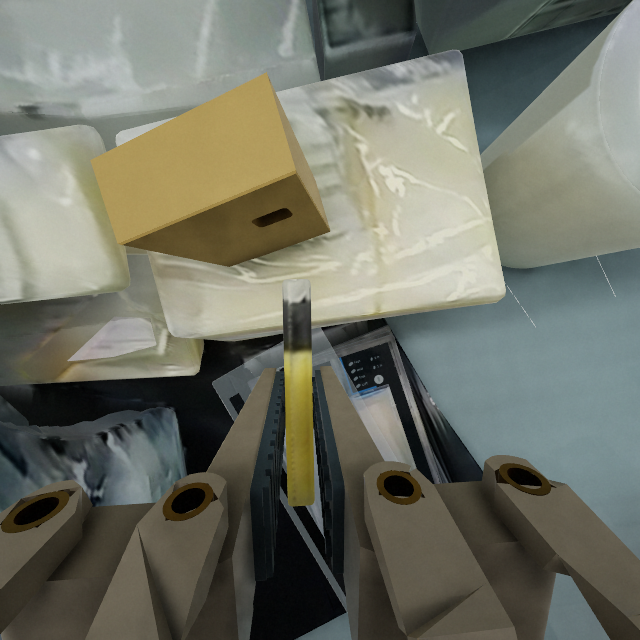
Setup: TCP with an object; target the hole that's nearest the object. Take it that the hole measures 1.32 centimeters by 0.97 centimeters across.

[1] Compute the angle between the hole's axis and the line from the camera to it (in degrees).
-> 70°

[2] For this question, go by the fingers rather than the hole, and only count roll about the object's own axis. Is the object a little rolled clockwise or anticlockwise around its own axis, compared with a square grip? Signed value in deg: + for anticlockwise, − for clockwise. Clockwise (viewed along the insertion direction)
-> +1

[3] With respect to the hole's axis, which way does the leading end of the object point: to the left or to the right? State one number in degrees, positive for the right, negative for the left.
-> +16

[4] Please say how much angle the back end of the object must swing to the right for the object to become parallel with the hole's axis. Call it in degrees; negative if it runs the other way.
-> +16

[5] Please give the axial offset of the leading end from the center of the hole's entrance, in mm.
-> 21.8 mm

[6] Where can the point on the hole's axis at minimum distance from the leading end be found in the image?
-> (291, 279)

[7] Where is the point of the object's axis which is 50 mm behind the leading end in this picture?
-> (299, 416)

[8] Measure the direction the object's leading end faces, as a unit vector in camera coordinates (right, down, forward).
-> [-0.02, -1.00, -0.07]

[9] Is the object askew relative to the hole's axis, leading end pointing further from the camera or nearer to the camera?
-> nearer

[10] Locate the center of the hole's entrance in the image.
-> (272, 218)

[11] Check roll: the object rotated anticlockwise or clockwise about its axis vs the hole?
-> clockwise

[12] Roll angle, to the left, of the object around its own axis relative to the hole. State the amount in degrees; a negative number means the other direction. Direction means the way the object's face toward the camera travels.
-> -14

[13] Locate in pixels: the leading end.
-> (296, 279)

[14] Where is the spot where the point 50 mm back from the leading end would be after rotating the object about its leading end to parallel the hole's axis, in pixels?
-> (336, 412)

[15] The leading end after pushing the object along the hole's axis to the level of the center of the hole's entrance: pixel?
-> (278, 219)

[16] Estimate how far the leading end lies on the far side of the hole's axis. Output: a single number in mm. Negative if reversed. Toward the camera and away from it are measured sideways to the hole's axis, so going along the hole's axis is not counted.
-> +2.9

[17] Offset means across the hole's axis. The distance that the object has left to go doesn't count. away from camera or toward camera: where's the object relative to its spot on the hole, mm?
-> away from camera, 2.9 mm

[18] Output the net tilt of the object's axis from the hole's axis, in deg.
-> 16°
